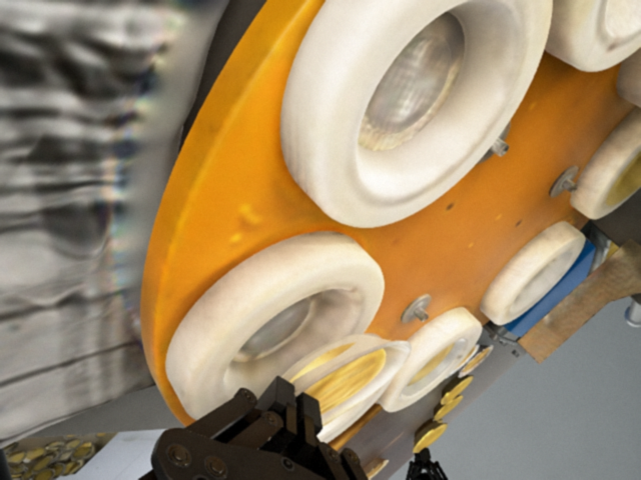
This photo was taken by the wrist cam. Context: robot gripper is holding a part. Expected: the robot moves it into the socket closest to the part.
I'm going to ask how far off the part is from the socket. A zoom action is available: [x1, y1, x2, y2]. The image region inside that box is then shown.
[140, 200, 420, 480]
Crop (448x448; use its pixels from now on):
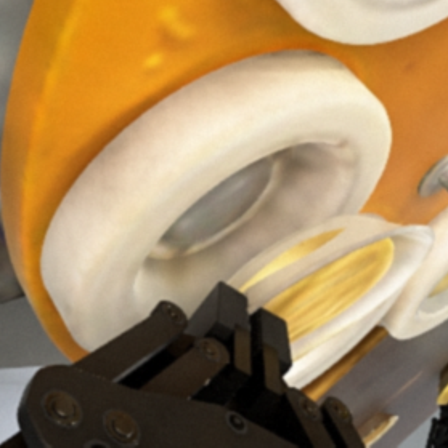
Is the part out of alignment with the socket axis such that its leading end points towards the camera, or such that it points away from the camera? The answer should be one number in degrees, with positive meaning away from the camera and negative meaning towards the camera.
-3
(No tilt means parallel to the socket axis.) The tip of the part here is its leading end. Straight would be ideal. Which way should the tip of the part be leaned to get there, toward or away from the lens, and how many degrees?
Away from the lens, 3°
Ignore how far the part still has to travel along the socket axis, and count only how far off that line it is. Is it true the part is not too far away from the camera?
No
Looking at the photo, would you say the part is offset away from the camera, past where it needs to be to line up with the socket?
Yes
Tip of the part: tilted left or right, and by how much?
Right by 6°
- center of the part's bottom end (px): (290, 265)
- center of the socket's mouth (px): (248, 235)
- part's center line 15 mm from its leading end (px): (318, 313)
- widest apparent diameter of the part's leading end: 182 px
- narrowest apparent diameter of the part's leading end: 53 px
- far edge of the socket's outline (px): (275, 270)
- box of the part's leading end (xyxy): [209, 211, 366, 316]
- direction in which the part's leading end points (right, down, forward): [-0.49, -0.73, 0.48]
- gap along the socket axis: 12.6 mm
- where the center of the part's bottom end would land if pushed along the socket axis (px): (264, 231)
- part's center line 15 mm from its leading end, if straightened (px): (323, 309)
